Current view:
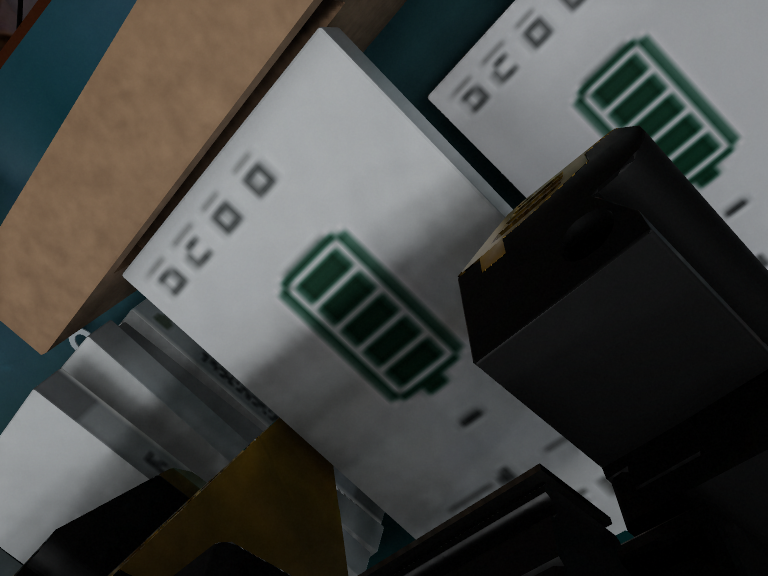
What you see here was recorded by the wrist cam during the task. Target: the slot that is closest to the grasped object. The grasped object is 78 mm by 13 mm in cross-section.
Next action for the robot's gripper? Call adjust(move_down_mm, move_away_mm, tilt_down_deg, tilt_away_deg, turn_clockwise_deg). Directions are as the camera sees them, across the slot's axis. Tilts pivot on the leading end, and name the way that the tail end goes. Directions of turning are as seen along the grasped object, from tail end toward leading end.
adjust(-1.8, -4.4, 0, 0, 0)
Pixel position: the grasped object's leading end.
(220, 159)
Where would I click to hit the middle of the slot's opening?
(220, 148)
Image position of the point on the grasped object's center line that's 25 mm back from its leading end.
(300, 236)
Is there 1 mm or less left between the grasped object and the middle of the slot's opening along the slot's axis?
yes
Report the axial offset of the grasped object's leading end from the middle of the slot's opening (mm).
0.8 mm
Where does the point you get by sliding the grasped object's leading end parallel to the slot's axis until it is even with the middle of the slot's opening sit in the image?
(217, 157)
